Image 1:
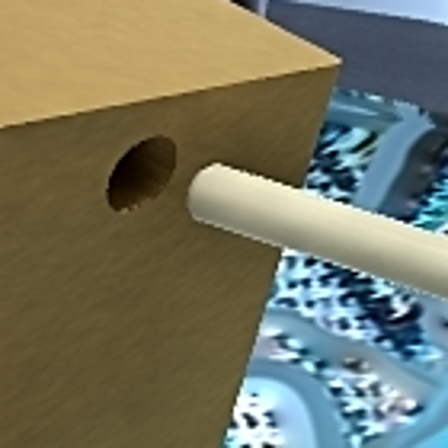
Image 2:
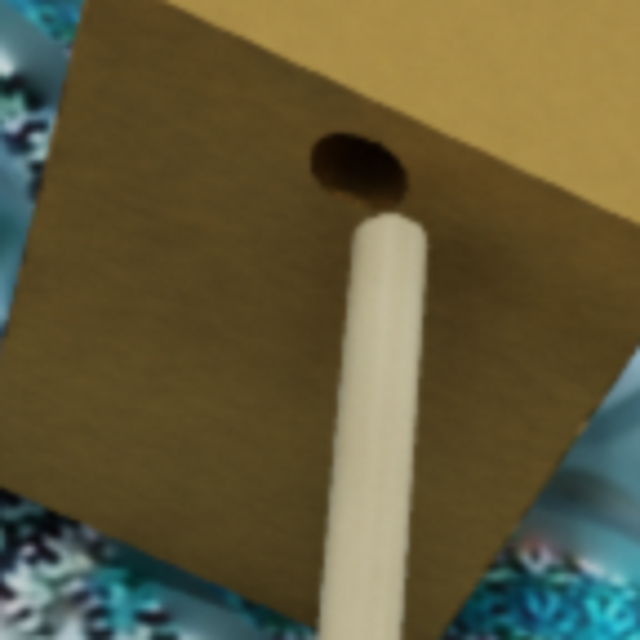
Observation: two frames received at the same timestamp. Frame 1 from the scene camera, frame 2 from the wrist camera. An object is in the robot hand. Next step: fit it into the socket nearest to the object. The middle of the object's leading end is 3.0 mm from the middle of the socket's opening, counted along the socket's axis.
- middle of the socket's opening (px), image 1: (142, 174)
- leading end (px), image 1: (197, 188)
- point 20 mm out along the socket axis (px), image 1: (311, 268)
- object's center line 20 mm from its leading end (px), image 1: (390, 250)
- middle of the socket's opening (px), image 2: (358, 172)
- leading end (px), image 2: (391, 230)
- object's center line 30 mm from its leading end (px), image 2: (366, 544)
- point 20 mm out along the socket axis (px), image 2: (273, 364)
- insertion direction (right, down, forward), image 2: [0.35, -0.86, 0.37]
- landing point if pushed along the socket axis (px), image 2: (403, 203)
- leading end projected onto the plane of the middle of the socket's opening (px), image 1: (173, 175)

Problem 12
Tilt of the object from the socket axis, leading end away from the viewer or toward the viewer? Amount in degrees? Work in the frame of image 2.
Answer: away, 4°

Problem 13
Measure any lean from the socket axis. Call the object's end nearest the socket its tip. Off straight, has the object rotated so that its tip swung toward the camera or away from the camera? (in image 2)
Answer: Away from the camera

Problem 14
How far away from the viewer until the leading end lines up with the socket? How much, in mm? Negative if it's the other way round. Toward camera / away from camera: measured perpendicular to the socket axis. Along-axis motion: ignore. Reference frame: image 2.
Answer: -1
